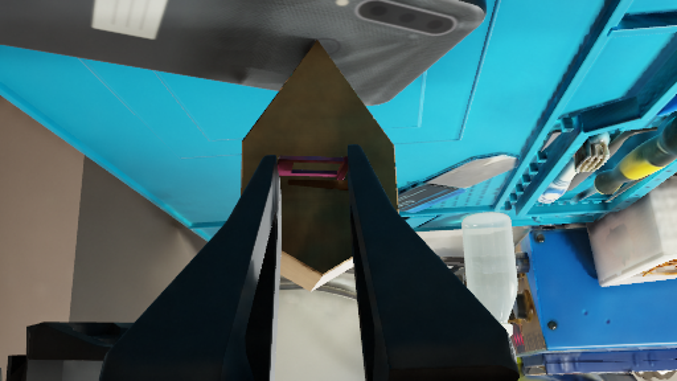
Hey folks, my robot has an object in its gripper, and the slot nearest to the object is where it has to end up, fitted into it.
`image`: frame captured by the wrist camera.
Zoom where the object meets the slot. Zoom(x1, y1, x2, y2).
zoom(240, 90, 410, 260)
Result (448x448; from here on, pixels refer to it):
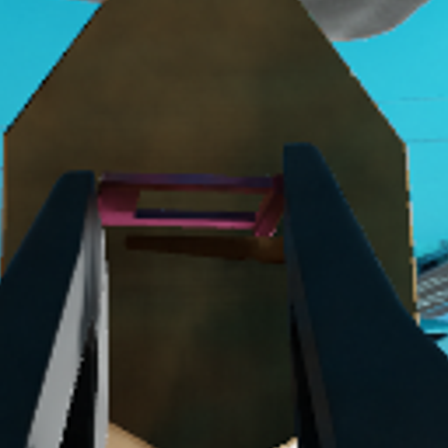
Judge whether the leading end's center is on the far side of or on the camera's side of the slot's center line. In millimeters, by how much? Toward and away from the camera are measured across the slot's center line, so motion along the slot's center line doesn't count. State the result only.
Camera's side, 2.7 mm
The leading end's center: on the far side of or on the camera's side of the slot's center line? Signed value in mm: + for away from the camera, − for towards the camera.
-2.7
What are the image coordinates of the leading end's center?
[182, 226]
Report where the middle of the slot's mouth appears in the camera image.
[212, 249]
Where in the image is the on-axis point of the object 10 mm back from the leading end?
[194, 193]
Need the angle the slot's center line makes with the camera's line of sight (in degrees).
20 deg
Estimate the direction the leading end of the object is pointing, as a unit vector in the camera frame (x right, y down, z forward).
[-0.17, 0.31, 0.94]
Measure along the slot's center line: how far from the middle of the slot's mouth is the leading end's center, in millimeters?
11.1 mm
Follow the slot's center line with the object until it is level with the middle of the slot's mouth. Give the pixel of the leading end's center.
[171, 258]
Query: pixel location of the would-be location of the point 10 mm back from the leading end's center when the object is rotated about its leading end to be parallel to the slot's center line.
[193, 194]
